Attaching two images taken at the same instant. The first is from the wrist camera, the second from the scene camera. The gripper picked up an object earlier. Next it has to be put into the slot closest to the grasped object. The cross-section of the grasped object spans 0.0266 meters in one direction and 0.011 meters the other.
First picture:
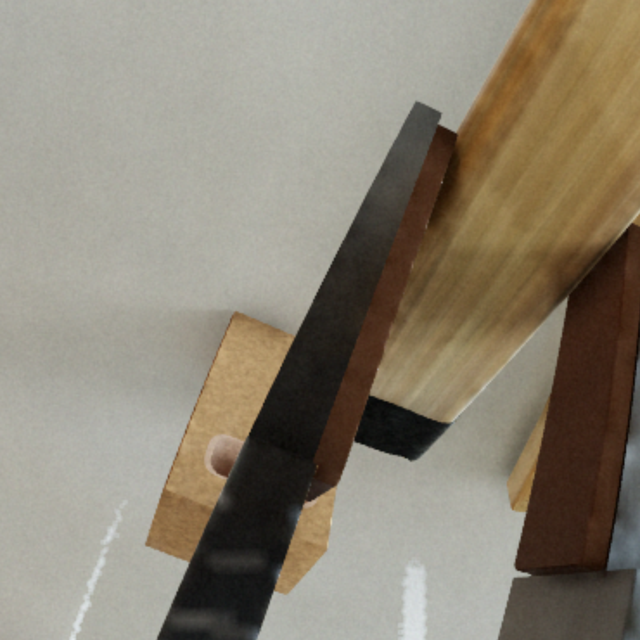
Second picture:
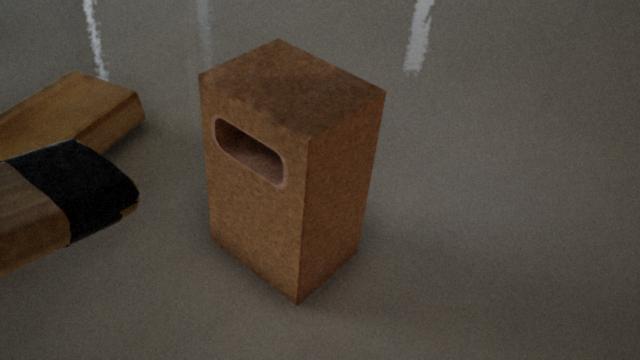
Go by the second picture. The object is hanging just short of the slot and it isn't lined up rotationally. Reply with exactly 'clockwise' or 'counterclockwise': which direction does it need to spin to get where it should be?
counterclockwise
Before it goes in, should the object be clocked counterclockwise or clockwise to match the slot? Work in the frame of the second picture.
counterclockwise
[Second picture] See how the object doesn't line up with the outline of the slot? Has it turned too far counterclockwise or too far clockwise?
clockwise
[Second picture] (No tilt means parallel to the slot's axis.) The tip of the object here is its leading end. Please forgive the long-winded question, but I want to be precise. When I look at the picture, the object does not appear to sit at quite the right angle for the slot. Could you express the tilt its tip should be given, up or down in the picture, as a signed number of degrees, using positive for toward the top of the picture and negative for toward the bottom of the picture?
+5°
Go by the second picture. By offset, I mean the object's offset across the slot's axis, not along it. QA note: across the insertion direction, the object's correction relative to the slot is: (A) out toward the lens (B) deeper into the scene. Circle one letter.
A
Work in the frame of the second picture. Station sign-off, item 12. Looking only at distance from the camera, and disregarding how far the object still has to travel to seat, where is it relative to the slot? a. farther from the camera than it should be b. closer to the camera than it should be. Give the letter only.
a
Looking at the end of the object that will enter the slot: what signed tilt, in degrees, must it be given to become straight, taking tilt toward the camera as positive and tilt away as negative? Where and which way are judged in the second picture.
10°
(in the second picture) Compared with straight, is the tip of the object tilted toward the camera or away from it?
The tip is tilted 10° away from the camera.
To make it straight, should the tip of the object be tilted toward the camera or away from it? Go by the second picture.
The tip should be tilted 10° toward the camera.
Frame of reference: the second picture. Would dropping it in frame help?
Yes
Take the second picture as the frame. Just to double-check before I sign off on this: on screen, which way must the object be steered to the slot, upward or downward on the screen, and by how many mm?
Downward, 13.0 mm
